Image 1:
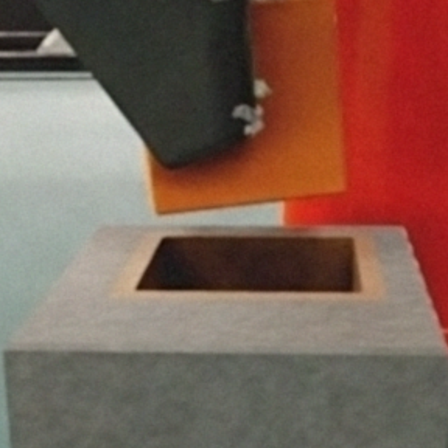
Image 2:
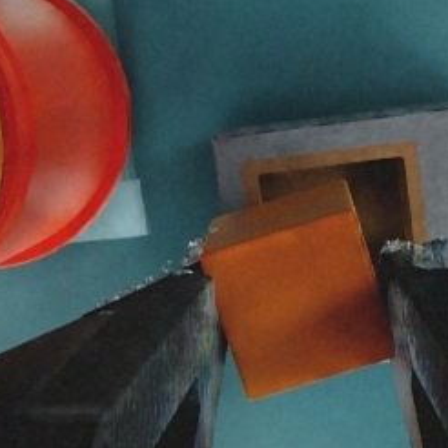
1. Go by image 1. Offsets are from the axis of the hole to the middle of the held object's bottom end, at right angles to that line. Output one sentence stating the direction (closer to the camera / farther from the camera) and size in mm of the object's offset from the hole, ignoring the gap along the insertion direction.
The object is 8.0 mm farther from the camera.
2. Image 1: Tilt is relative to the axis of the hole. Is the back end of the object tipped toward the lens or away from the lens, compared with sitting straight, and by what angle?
Away from the lens, 1.8°
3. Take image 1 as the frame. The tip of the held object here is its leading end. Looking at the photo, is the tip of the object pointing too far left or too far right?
It's pointing too far right.
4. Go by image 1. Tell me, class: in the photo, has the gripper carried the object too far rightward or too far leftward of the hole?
It has carried it too far leftward.
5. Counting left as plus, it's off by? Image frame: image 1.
1.5 mm
